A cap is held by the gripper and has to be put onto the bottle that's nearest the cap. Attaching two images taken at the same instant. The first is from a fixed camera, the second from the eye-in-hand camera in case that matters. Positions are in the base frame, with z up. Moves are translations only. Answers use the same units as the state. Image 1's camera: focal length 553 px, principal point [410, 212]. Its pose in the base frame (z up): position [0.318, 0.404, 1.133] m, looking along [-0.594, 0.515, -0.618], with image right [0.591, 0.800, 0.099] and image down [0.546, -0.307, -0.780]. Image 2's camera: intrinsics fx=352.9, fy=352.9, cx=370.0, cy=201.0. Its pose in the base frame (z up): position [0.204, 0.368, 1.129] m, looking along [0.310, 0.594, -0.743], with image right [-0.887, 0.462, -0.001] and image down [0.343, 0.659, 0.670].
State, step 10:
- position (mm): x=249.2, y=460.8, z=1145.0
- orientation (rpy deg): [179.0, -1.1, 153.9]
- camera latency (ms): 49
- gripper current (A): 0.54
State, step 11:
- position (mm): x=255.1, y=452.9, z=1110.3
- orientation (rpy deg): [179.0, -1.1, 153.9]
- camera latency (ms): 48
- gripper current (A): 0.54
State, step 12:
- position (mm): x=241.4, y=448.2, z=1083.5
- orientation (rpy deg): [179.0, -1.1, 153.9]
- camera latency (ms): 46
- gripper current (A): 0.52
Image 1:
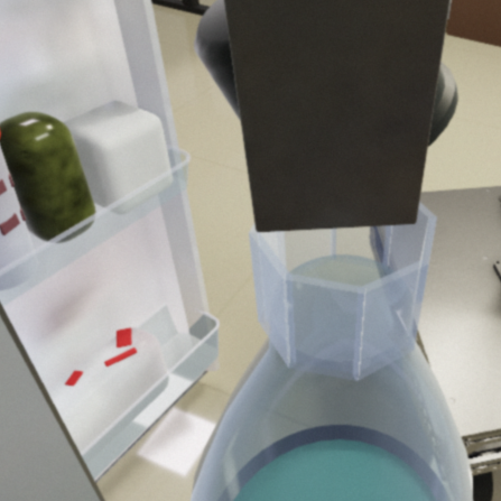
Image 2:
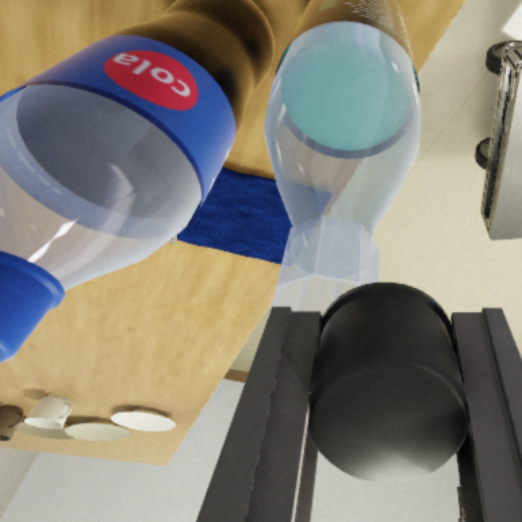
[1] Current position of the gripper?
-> x=241.4, y=448.2, z=1083.5
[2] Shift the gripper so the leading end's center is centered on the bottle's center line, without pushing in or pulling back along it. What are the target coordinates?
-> x=255.6, y=437.8, z=1083.5
